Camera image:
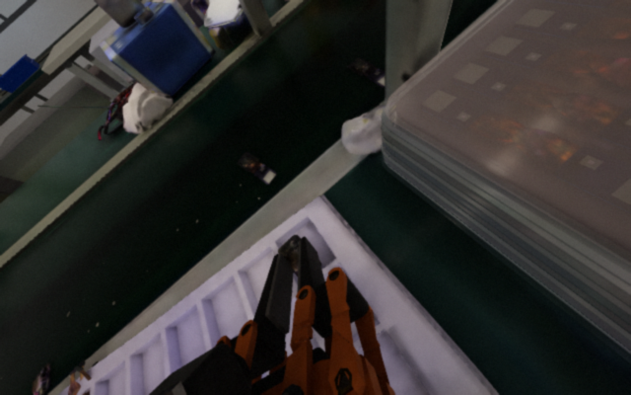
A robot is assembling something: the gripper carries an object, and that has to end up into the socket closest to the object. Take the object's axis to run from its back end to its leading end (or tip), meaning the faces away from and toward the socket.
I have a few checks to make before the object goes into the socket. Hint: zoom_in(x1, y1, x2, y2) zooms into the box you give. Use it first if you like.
zoom_in(230, 220, 380, 370)
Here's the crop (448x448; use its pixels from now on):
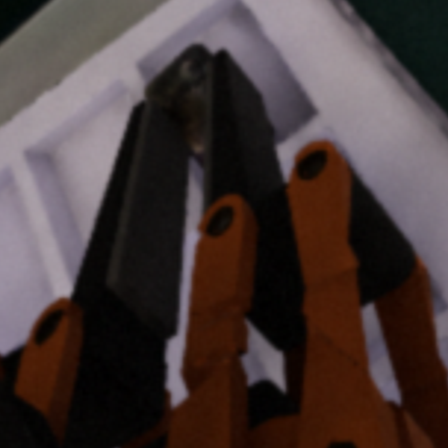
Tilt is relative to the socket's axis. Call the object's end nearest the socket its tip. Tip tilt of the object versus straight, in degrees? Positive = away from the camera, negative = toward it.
+14.3°
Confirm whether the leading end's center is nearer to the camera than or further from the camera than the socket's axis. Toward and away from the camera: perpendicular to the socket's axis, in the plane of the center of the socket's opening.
Nearer
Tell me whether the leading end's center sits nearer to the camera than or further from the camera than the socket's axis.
Nearer
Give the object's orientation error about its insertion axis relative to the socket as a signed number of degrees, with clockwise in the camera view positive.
-4.0°
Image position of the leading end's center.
(209, 111)
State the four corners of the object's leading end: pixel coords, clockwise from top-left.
(140, 91), (198, 37), (280, 133), (220, 187)
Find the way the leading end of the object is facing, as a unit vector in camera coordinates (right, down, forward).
[0.16, 0.06, 0.99]
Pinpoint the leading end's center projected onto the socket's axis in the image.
(204, 81)
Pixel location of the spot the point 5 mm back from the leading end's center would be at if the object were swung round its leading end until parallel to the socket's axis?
(202, 110)
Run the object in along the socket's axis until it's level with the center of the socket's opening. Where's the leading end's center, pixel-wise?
(224, 115)
